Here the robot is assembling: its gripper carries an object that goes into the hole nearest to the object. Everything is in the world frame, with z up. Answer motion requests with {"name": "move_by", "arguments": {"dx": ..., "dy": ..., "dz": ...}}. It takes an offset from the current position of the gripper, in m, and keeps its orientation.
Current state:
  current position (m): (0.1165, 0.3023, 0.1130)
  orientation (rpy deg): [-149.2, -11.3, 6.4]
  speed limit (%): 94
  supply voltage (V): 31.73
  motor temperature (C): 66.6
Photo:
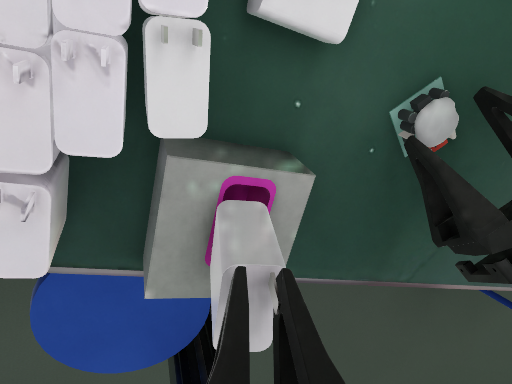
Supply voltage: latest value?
31.73 V

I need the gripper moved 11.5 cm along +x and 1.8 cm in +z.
{"name": "move_by", "arguments": {"dx": 0.1150, "dy": 0.0000, "dz": 0.0180}}
